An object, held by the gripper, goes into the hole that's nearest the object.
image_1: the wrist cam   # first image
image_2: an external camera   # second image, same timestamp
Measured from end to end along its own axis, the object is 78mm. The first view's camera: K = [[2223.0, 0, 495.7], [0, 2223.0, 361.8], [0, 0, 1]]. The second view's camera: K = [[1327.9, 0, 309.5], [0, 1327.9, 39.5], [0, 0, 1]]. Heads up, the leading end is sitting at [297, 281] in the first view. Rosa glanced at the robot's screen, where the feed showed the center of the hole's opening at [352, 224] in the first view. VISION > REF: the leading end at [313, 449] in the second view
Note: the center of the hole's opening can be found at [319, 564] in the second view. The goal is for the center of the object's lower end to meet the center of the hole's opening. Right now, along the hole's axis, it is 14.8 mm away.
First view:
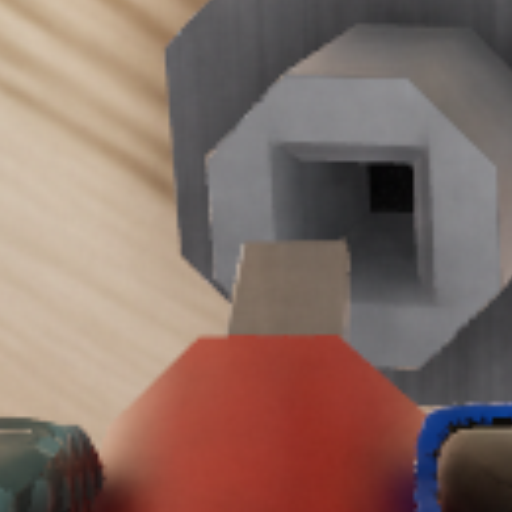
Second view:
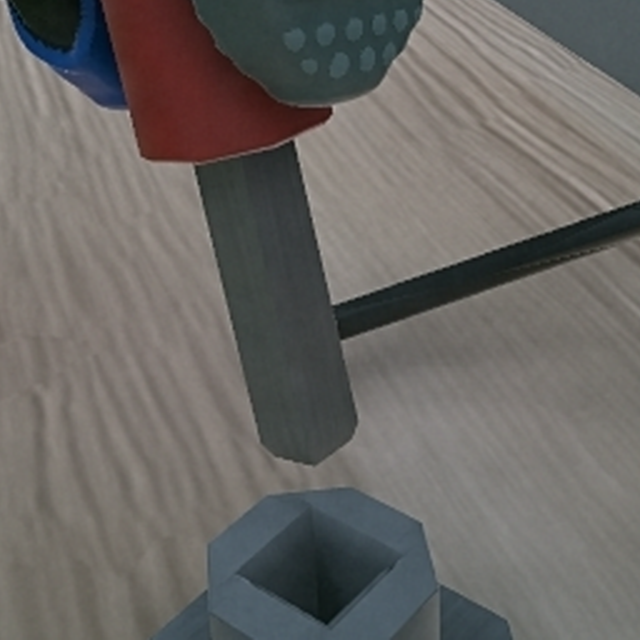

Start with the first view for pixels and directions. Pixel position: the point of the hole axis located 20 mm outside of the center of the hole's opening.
[271, 301]
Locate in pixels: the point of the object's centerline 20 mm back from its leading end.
[285, 387]
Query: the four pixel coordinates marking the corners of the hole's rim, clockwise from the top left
[275, 148], [423, 152], [428, 300], [284, 293]
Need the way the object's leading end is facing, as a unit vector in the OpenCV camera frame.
[-0.04, -0.38, 0.93]
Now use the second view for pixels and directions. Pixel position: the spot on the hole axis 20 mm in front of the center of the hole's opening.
[312, 409]
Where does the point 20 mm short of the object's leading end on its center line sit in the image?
[270, 268]
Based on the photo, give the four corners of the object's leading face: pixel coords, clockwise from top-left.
[265, 460], [312, 428], [361, 439], [315, 473]
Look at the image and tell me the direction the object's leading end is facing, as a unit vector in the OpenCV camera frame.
[0.22, 0.96, 0.15]
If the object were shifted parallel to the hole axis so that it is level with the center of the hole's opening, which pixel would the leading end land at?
[319, 562]
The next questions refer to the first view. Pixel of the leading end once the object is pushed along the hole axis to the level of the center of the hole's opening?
[355, 226]
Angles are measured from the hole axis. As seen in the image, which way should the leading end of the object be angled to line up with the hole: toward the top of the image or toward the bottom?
bottom
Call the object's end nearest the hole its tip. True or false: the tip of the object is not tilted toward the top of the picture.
False
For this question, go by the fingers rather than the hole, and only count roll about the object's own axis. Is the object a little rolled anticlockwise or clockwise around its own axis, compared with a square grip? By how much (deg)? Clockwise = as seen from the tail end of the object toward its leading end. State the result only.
Clockwise, 1°
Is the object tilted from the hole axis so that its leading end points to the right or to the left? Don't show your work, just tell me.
Left
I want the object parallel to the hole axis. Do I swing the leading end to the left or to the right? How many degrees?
Right, 16°
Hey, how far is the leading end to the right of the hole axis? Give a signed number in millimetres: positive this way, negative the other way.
0.2
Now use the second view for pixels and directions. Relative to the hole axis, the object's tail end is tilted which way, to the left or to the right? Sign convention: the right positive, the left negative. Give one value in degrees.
-10
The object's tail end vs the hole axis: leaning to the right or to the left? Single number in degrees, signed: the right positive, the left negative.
-10
